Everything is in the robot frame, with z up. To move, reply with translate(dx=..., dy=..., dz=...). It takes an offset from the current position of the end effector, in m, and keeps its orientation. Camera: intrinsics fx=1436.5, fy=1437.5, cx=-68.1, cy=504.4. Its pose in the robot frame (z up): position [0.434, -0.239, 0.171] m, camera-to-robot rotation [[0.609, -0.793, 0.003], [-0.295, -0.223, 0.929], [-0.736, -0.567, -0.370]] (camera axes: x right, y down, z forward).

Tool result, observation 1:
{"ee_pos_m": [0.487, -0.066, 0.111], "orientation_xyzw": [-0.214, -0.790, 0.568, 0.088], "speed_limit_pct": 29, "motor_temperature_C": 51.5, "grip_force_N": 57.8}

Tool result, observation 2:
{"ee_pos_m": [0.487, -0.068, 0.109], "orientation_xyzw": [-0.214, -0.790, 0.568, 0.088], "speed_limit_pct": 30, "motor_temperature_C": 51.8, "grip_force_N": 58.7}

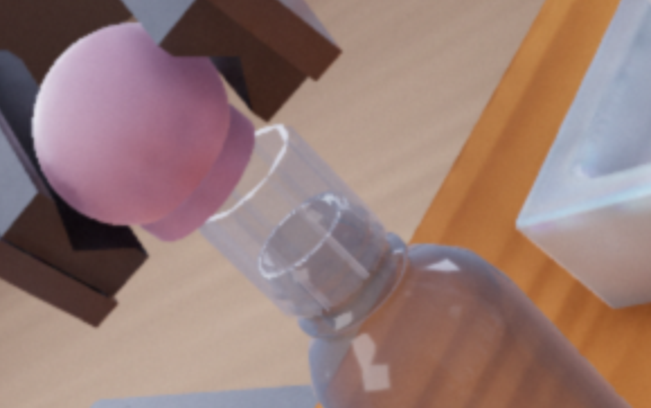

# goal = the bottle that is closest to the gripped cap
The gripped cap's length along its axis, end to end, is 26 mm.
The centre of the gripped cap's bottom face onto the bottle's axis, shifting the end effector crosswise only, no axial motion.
translate(dx=0.005, dy=0.003, dz=0.000)
